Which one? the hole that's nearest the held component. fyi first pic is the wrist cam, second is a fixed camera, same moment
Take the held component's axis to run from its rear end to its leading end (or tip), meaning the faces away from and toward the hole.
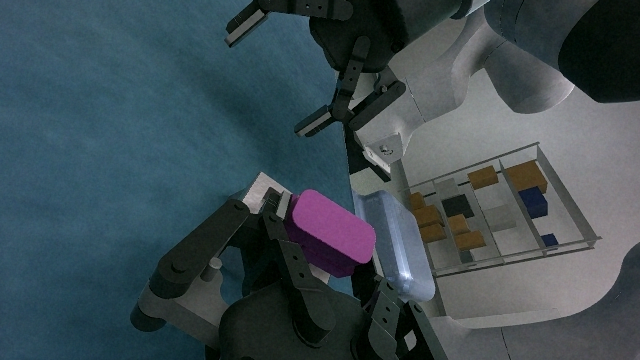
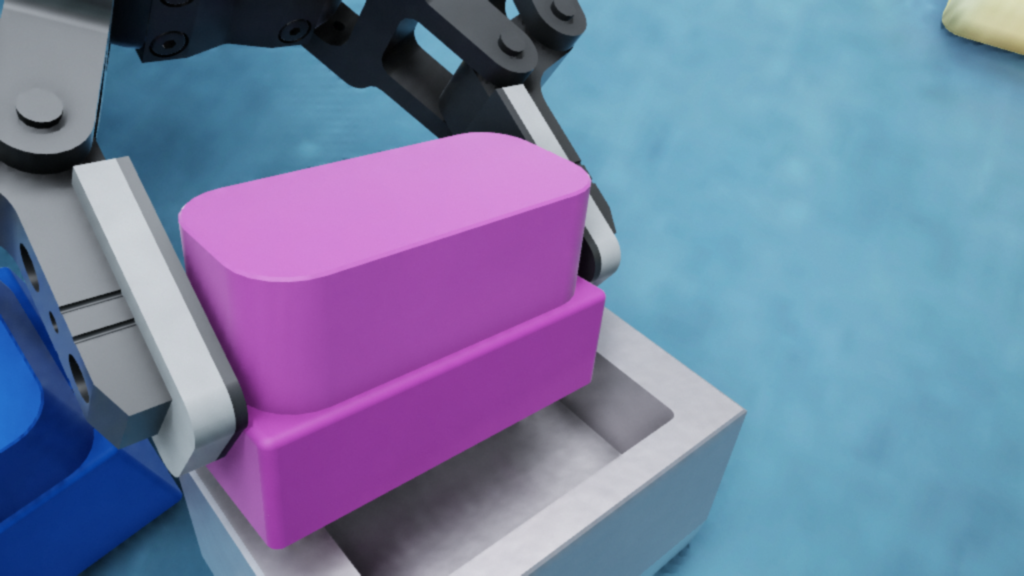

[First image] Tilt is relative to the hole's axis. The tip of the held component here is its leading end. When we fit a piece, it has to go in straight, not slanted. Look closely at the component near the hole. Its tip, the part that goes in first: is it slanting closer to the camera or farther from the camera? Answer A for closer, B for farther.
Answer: B
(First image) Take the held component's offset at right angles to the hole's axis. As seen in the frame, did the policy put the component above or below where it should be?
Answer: Below
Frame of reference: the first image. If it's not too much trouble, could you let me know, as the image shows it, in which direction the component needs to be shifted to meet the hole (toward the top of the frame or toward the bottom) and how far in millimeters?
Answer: Toward the top of the frame, 15.8 mm
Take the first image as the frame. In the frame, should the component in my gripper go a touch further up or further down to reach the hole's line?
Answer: up
